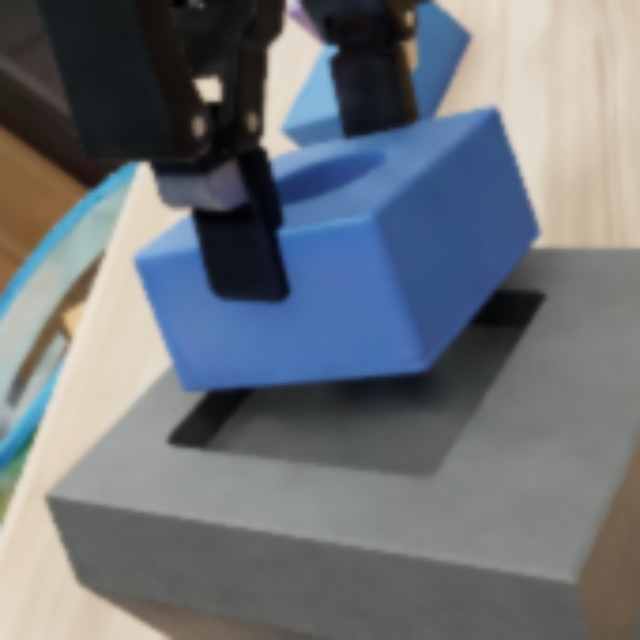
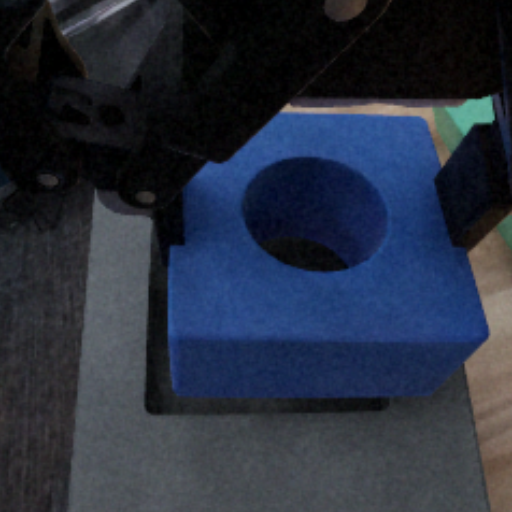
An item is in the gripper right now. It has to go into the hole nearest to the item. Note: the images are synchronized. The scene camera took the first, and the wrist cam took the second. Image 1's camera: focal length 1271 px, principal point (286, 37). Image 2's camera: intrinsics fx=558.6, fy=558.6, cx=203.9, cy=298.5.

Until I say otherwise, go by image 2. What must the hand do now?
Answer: Tilt the item's back end 3° left and 9° to the near side, pivoting on its leading end. Shift the item 10 mm left and 2 mm to the near side. Then push it straight in.
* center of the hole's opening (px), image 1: (360, 366)
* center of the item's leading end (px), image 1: (366, 311)
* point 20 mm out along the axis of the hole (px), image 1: (339, 299)
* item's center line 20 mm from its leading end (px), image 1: (340, 241)
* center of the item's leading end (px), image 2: (293, 286)
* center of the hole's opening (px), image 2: (260, 299)
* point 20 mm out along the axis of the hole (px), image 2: (262, 275)
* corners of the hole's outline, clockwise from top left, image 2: (151, 205), (364, 197), (391, 412), (143, 415)
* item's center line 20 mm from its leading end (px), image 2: (303, 250)
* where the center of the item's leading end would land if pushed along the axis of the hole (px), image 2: (290, 298)
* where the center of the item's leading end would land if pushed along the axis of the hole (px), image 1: (376, 344)
